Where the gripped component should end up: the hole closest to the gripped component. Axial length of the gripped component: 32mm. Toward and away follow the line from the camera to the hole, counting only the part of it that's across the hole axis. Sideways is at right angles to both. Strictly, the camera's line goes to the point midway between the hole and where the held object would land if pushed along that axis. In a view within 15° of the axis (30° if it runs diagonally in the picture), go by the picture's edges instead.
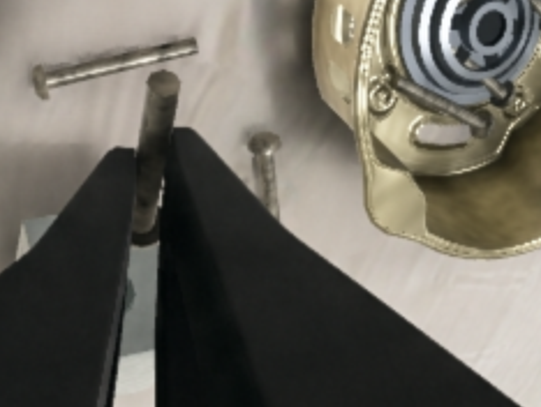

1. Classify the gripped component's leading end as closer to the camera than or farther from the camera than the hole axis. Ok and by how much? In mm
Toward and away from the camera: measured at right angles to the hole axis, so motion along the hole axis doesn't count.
closer, 3.1 mm
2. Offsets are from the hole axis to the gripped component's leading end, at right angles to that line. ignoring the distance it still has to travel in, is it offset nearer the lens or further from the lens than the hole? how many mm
nearer the lens, 3.1 mm
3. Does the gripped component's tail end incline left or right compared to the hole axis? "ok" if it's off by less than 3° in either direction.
left
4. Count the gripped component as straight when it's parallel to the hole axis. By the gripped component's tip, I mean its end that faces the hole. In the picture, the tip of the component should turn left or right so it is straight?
left
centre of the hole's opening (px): [106, 293]
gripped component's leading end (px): [139, 230]
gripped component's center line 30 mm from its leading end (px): [161, 97]
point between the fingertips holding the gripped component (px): [149, 178]
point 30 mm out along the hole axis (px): [142, 218]
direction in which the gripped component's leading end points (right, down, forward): [-0.05, 0.57, 0.82]
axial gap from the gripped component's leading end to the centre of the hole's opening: 31.9 mm
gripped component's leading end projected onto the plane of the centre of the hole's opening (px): [100, 307]
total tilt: 8°
